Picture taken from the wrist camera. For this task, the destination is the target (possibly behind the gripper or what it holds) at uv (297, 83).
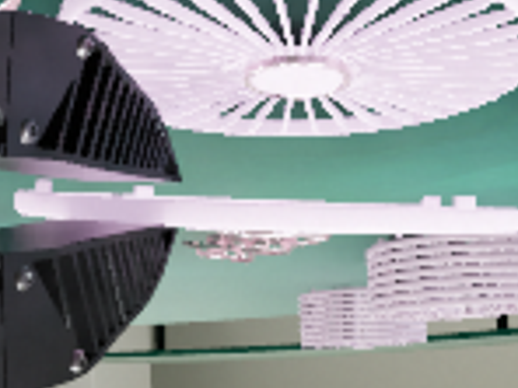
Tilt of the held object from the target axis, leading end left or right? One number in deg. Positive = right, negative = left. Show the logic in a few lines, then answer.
Leading end at (270, 190)
10 mm back along its center line: (269, 226)
If it were straight, that would be at (271, 226)
The difference has a component of 2.0 px left
At about 3.58 px/mm, that's 2.0 / 3.58 = 0.6 mm
Its back end leans asin(0.6 / 10) = 3° that way, so its leading end points right
=> 3
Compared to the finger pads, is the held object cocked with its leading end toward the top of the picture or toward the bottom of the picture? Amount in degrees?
Up, 89°
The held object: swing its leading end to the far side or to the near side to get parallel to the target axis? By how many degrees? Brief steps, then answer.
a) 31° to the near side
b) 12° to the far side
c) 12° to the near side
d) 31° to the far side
If it were straight, the held object would be seen about 78° from end-on
It's seen about 90° from end-on
Its back end leans 90 - 78 = 12° to the far side, so its leading end points to the near side
=> b
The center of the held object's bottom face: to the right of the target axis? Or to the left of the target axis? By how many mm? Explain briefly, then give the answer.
Leading end at (270, 190), target at (297, 83)
Gap along the axis ≈ 30.6 mm
Pushed straight on, it lands at (269, 86)
Its miss has a component of 27.1 px left
Scale that way ≈ 3.47 px/mm
Offset = 27.1 / 3.47 = 7.8 mm
=> Left, 7.8 mm
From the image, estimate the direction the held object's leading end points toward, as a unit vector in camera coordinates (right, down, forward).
[0.03, -1.00, 0.06]
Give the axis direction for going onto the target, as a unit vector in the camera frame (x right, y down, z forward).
[-0.07, -0.97, 0.24]
